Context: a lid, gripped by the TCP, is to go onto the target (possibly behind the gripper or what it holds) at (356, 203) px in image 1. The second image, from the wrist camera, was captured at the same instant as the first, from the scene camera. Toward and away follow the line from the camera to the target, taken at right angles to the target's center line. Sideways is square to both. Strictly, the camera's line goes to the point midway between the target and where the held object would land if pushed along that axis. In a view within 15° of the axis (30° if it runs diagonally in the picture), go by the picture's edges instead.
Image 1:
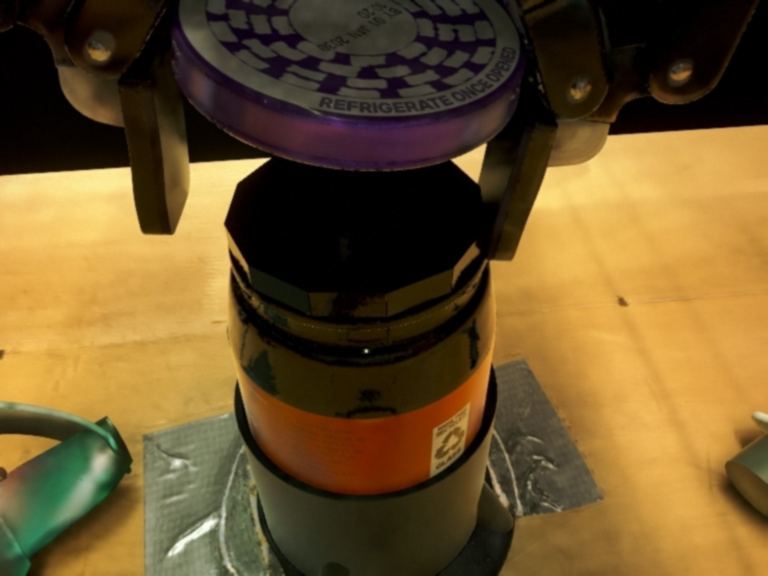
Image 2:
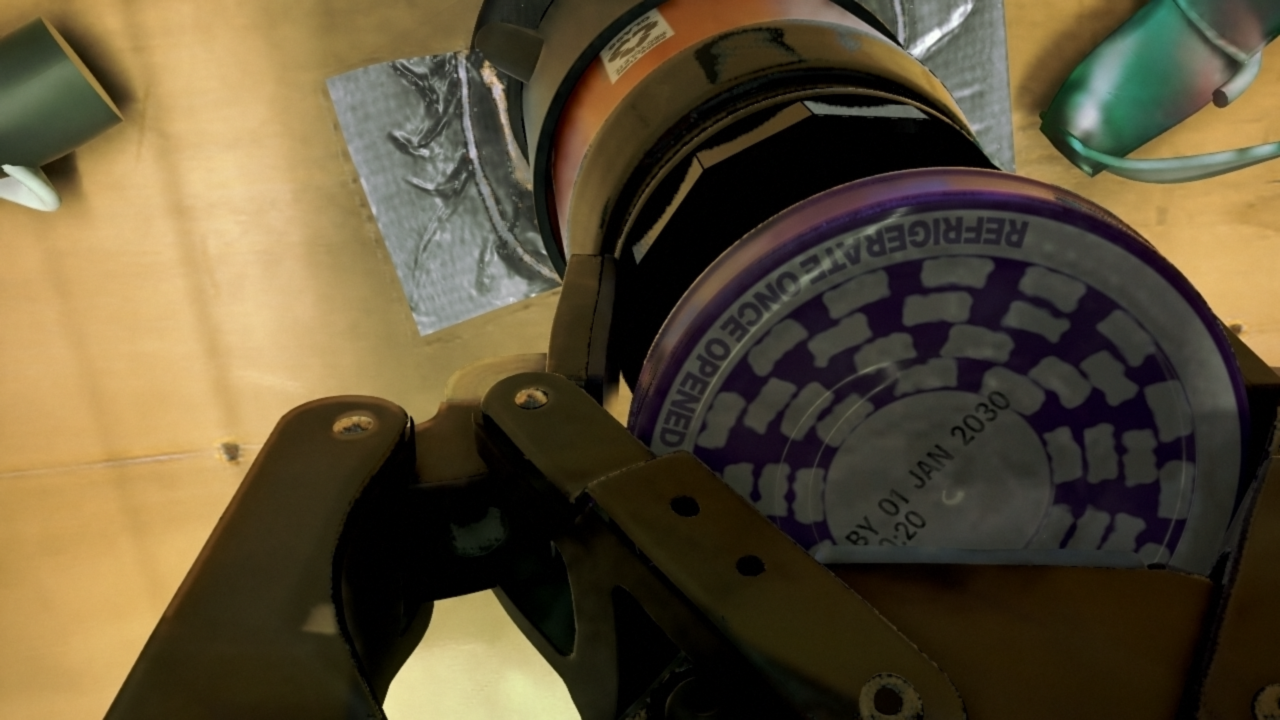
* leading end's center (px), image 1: (350, 60)
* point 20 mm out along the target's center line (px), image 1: (352, 126)
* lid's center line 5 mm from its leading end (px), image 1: (352, 36)
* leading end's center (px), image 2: (919, 459)
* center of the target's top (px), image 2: (838, 322)
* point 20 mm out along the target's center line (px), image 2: (883, 390)
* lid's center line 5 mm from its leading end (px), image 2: (929, 480)
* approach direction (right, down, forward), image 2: [-0.12, -0.45, 0.88]
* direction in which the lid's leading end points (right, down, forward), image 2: [0.01, -0.36, 0.93]
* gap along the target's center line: 33.6 mm
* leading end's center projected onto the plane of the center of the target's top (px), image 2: (836, 332)
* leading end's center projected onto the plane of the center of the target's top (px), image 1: (356, 199)
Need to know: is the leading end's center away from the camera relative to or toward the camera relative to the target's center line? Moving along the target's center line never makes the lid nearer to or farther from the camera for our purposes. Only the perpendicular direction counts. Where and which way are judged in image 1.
away
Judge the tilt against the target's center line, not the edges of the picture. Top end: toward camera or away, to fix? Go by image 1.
away
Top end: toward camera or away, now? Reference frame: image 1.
toward
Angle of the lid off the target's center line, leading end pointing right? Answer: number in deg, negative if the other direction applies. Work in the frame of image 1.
-7
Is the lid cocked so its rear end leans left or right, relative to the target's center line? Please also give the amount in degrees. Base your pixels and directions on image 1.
7 degrees right
